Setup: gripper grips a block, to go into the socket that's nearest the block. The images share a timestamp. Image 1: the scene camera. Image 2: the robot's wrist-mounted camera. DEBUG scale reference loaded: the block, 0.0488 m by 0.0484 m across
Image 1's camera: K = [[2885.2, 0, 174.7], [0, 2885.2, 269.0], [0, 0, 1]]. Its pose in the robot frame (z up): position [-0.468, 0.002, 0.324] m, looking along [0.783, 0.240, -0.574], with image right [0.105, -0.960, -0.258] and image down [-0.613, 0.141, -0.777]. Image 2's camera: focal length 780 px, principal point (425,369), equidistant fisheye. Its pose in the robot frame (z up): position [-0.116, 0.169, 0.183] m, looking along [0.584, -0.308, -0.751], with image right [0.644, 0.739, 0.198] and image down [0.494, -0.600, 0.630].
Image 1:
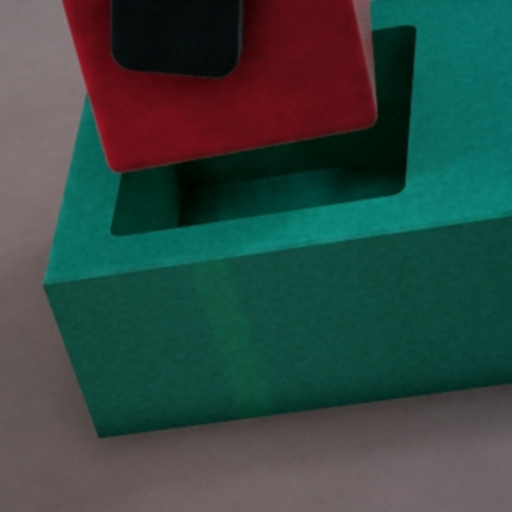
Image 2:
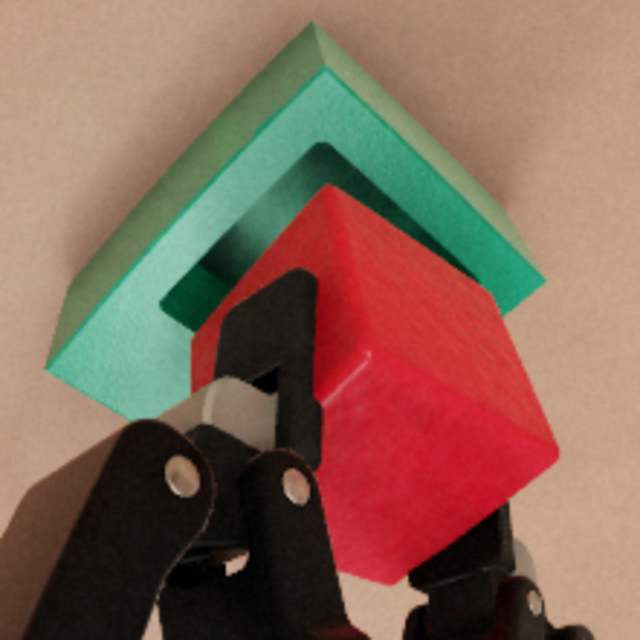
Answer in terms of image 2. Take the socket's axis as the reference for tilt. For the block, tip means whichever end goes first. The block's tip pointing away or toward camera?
toward
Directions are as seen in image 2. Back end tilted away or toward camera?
away
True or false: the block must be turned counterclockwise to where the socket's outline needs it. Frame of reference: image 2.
False
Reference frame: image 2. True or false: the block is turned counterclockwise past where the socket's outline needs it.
True
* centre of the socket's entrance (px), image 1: (267,127)
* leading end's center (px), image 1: (244,86)
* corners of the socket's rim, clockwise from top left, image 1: (143,68), (417,23), (404,193), (108,238)
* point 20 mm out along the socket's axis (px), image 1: (240,37)
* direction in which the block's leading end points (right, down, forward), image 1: [0.22, 0.82, 0.53]
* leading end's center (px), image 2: (341,314)
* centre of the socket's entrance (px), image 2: (322,294)
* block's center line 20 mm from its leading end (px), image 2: (355,377)
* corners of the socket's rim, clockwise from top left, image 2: (321,136), (485,285), (325,419), (154,306)
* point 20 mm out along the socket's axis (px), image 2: (332,348)
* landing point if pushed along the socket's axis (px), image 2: (337,293)
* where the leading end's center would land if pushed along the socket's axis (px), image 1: (255,122)
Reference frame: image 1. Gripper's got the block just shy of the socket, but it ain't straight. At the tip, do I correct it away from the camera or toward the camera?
Away
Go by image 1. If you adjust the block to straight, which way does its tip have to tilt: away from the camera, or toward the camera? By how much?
Away from the camera, 3 degrees
